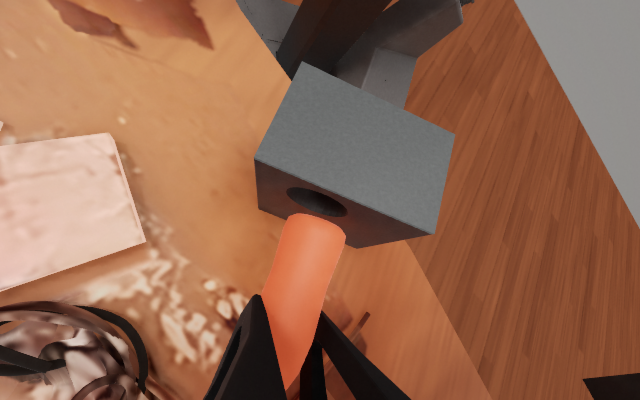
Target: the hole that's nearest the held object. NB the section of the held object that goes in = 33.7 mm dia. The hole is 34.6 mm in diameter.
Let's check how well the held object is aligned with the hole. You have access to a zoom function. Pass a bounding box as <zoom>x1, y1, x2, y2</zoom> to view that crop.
<zoom>200, 130, 430, 360</zoom>
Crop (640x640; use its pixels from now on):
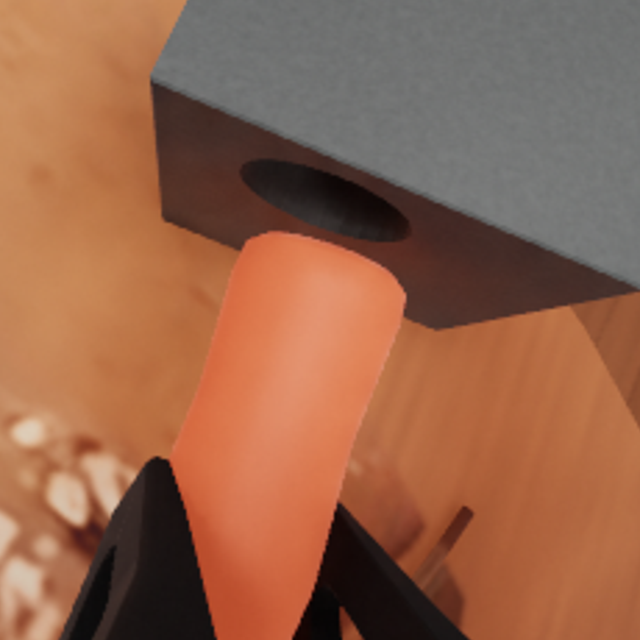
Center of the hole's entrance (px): x=324, y=204
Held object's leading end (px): x=328, y=261
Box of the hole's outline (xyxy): [239, 159, 412, 242]
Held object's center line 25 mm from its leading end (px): x=285, y=386
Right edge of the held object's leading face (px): x=403, y=287
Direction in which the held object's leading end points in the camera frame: [0.32, -0.90, 0.31]
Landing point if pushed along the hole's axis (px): x=343, y=221
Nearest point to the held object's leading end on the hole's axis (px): x=308, y=245
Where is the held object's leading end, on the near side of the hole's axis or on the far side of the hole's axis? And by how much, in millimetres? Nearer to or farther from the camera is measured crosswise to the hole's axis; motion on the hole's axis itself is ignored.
6.5 mm to the far side
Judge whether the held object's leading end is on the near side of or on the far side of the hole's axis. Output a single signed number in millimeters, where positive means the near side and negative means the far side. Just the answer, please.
-6.5
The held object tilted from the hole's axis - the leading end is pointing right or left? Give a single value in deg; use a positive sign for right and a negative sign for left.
-1
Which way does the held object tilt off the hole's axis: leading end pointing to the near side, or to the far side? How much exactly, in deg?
0°
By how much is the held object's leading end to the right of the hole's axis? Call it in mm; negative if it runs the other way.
+4.6
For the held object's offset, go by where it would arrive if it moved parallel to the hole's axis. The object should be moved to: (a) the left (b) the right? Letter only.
a
